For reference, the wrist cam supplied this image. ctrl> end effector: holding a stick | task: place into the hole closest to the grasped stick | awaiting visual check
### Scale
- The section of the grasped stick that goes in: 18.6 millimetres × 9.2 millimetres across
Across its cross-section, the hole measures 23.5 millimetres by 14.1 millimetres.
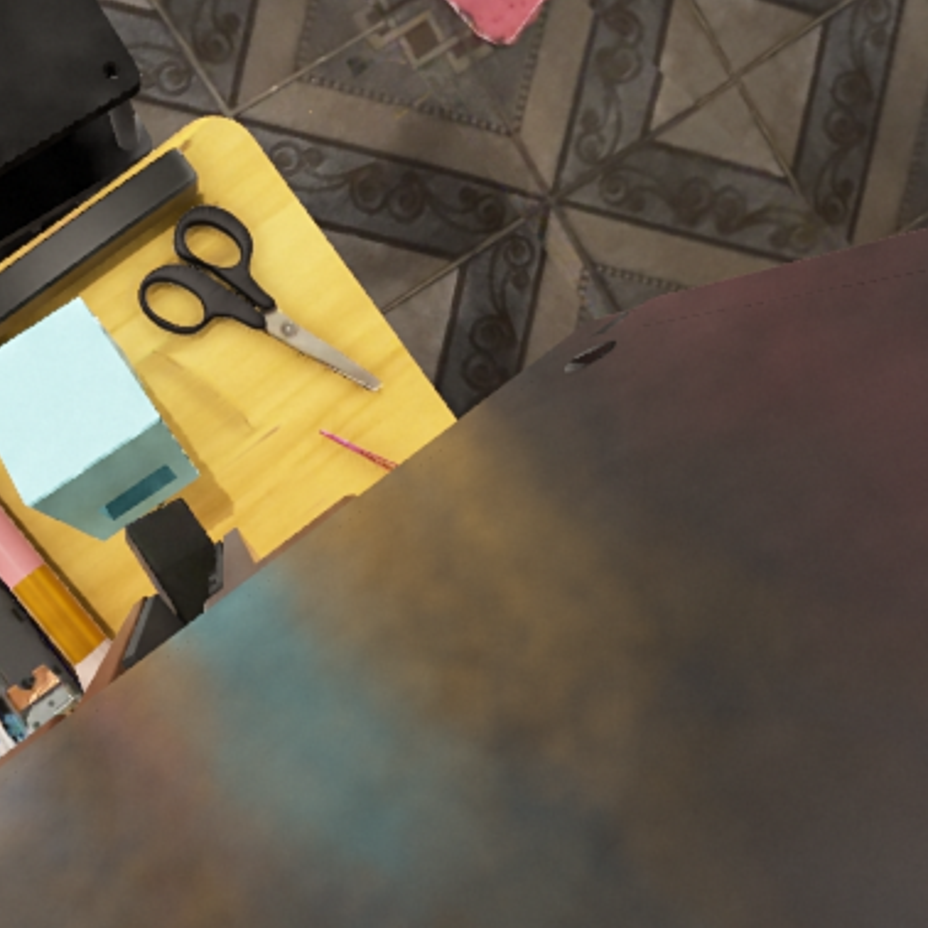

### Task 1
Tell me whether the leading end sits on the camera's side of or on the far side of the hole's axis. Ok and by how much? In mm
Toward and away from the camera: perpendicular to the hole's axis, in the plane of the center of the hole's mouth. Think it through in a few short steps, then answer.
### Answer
Leading end at (152,516), hole at (139,493)
Gap along the axis ≈ 10.5 mm
Pushed straight in, it lands at (134,487)
Its miss has a component of 8.0 px towards the camera
Scale that way ≈ 1.31 px/mm
Offset = 8.0 / 1.31 = 6.1 mm
=> Camera's side, 6.1 mm
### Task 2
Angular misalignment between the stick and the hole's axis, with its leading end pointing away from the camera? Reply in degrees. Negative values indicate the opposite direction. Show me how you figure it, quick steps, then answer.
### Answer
If it were straight, the stick would be seen about 71° from end-on
It's seen about 71° from end-on
Its rear end leans 71 - 71 = 0°
=> 0
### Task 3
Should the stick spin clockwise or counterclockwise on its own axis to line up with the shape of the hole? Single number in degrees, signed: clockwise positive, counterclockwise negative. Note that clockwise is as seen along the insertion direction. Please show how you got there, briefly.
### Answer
Across its leading end, its midline runs from (123,532) to (179,501)
Matched to the hole, that would run from (125,535) to (179,498)
So it's rolled about 21° clockwise
=> -21
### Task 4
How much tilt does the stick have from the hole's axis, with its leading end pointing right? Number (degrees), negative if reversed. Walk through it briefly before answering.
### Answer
Leading end at (152,516)
20 mm back along its center line: (190,576)
If it were straight, that would be at (189,577)
The difference has a component of 1.1 px right
At about 3.82 px/mm, that's 1.1 / 3.82 = 0.3 mm
Its rear end leans asin(0.3 / 20) = 1° that way, so its leading end points left
=> -1
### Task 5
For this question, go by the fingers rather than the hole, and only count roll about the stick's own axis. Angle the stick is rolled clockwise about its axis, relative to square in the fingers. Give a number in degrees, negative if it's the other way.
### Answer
27
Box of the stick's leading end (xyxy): [123, 494, 181, 538]
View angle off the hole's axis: 68°
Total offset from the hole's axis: 6.1 mm
